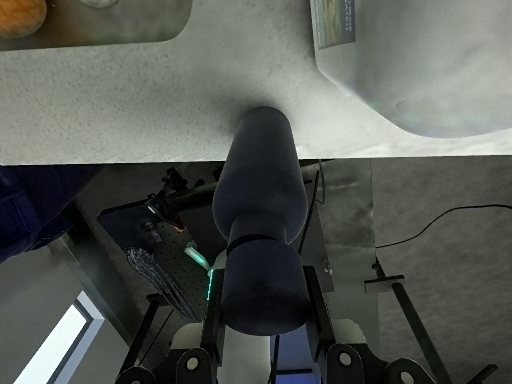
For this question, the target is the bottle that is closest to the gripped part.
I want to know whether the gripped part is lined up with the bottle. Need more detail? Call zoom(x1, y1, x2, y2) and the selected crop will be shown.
zoom(210, 210, 340, 340)
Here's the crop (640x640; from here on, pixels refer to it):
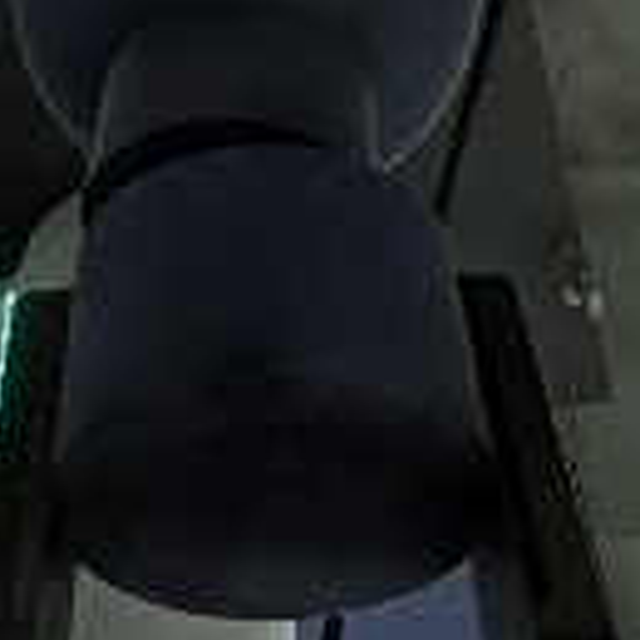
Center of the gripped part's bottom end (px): (264, 274)
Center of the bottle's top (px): (230, 228)
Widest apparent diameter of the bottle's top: 301 px
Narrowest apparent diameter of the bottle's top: 204 px
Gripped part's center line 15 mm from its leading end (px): (269, 395)
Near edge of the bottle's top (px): (234, 117)
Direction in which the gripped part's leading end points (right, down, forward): [-0.01, -0.56, 0.83]
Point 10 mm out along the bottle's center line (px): (226, 297)
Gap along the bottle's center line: 0.92 cm
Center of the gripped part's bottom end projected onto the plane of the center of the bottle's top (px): (266, 211)
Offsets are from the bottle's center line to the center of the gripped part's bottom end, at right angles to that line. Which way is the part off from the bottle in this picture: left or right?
right
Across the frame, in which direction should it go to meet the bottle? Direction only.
left
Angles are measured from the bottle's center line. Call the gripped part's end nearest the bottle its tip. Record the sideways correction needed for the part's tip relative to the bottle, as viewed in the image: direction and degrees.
Right, 3°
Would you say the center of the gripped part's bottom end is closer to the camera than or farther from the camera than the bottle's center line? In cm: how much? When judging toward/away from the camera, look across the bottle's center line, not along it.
0.34 cm closer
